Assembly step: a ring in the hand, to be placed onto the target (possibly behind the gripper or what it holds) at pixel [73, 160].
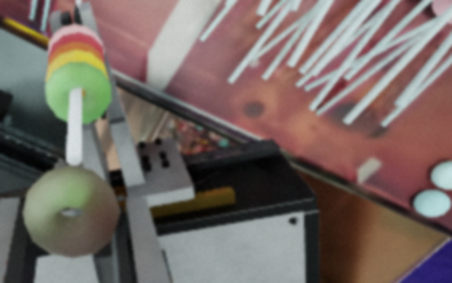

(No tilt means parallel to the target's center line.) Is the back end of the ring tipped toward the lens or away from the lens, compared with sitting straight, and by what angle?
Toward the lens, 4.5°

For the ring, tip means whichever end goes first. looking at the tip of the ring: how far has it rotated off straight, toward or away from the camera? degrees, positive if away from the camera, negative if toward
+4.5°

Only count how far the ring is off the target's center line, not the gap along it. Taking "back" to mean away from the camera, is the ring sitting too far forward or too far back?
too far back

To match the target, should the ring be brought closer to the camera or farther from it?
Closer

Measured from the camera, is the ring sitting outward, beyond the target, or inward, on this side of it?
Outward
